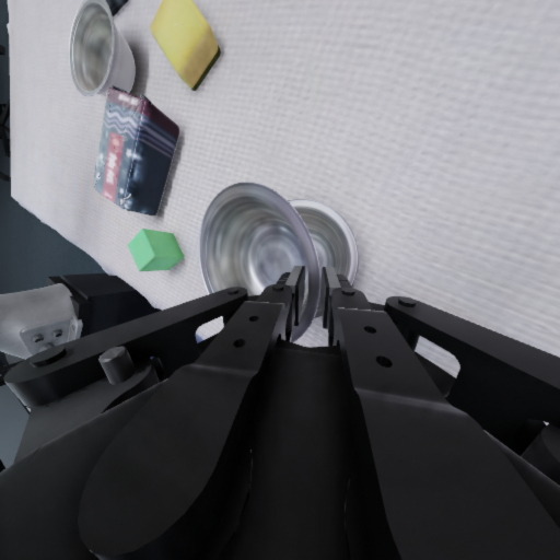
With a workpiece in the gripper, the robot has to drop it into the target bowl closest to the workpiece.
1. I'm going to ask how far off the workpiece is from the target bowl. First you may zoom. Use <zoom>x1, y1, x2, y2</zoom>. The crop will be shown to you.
<zoom>200, 160, 400, 360</zoom>
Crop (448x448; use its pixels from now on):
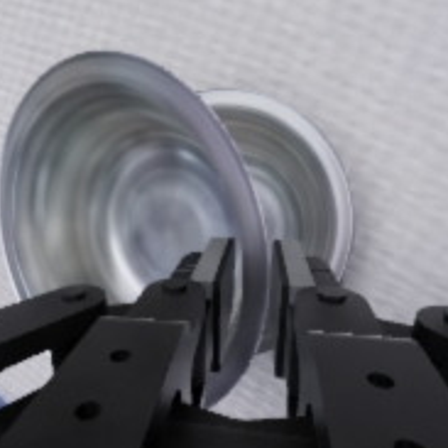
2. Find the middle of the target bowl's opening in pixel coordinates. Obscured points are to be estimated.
(208, 228)
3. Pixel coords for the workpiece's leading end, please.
(171, 234)
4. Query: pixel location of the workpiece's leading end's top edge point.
(161, 154)
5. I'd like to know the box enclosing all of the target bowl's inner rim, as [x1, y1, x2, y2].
[105, 104, 335, 344]
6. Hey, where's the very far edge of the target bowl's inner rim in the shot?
(105, 232)
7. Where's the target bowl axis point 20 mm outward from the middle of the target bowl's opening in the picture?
(195, 228)
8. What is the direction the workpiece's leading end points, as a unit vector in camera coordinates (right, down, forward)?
[0.59, -0.24, 0.77]
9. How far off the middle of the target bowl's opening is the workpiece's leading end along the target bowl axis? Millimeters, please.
Unclear from this far: about 15 to 35 mm. A closer look would help.
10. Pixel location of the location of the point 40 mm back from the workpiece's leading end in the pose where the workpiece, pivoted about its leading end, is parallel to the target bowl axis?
(130, 236)
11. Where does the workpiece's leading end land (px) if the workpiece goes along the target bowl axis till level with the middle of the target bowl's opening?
(186, 234)
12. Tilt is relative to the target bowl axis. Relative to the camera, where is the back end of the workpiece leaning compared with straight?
Away from the camera
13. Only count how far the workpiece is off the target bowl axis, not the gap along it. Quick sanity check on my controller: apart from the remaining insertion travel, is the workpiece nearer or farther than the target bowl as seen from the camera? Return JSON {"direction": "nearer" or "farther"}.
{"direction": "farther"}
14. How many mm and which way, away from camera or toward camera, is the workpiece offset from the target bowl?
11.6 mm away from the camera.
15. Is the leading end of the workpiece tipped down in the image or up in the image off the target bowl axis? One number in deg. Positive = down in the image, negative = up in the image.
-8.5
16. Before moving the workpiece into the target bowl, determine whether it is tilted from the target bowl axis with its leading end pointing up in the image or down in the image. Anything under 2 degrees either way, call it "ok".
up
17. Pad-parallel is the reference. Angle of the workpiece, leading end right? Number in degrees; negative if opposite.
24.0
